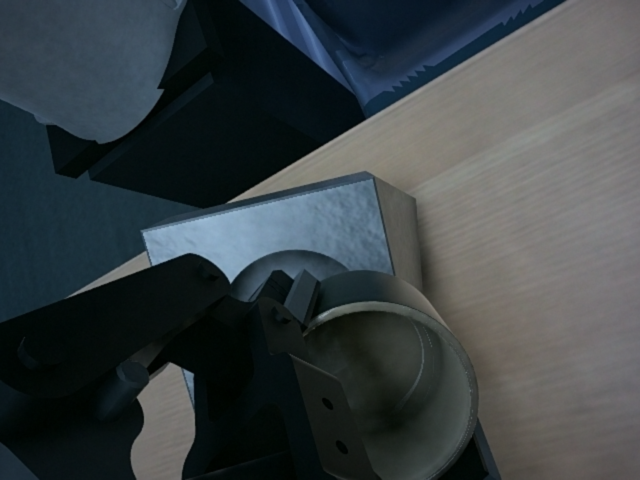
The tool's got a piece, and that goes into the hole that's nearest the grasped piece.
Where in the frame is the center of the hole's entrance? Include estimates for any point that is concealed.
[296, 325]

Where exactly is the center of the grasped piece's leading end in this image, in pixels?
[361, 349]

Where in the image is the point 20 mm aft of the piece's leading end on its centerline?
[366, 374]

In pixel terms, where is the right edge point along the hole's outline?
[374, 325]

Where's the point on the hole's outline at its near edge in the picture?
[295, 249]

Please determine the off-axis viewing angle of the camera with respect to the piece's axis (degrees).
22°

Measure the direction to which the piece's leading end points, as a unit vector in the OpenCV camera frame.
[0.01, -0.17, 0.98]

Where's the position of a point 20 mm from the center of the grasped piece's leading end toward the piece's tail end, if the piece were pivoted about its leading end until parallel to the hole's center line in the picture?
[366, 375]

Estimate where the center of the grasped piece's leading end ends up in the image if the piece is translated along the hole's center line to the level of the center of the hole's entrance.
[358, 328]

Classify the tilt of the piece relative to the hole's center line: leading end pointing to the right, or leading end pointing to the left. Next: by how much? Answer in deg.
0°

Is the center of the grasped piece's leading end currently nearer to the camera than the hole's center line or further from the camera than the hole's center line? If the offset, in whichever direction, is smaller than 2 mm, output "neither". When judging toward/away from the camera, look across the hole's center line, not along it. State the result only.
neither

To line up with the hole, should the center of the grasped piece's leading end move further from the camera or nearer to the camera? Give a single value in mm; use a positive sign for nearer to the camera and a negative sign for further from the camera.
+1.3
